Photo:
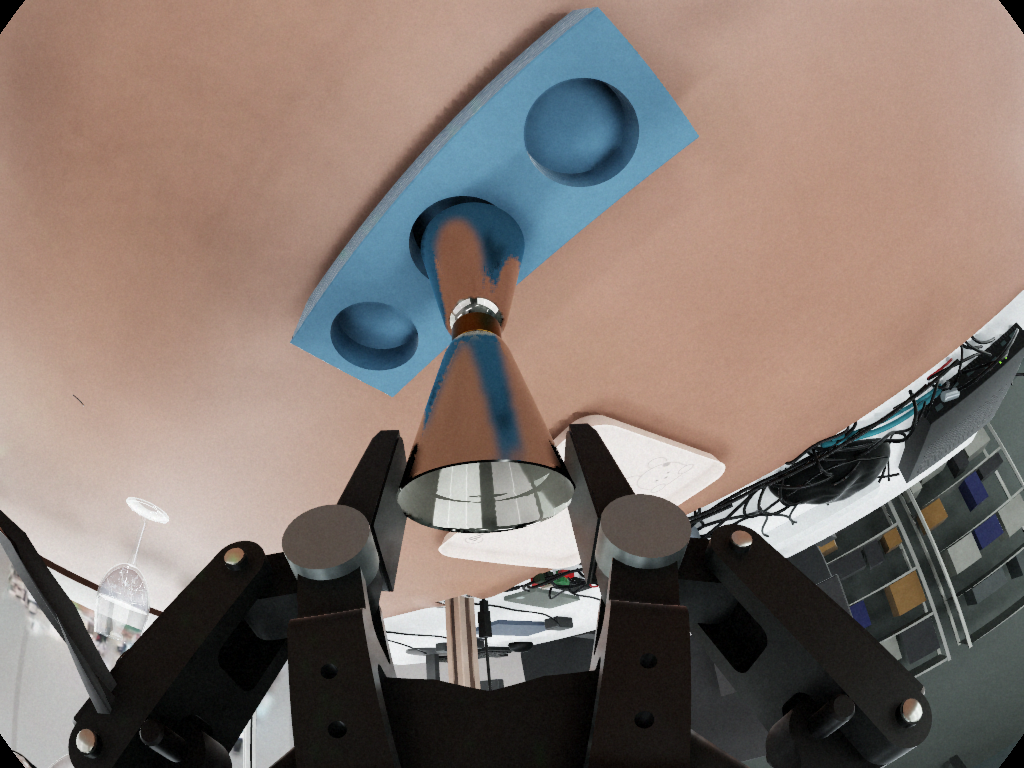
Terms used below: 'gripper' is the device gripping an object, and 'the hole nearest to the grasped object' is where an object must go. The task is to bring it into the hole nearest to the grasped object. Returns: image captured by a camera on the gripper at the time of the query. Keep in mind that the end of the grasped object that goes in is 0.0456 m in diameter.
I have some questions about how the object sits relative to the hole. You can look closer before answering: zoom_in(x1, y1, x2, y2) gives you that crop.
zoom_in(180, 50, 690, 560)
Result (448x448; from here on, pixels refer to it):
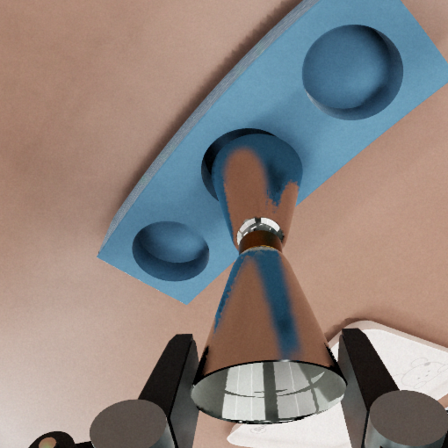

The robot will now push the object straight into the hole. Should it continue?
No. Tilt the object's tail end 4° toward the viewer, pivoting on its leading end. Shift the object 4.6 mm to the left. Then guide it straight in.

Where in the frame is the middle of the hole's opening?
(248, 171)

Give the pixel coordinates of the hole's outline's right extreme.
(294, 170)

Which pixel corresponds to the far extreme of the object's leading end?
(257, 209)

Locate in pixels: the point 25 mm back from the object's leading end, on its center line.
(258, 203)

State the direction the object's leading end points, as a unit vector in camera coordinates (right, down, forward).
[-0.09, -0.77, 0.63]

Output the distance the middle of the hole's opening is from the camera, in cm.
19.4 cm

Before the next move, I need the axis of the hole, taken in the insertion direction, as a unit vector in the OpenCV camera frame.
[-0.10, -0.73, 0.68]

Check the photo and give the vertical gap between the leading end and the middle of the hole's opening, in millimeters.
3.6

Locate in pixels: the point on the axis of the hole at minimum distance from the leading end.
(248, 174)

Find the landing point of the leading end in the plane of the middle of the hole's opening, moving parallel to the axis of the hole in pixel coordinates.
(256, 170)
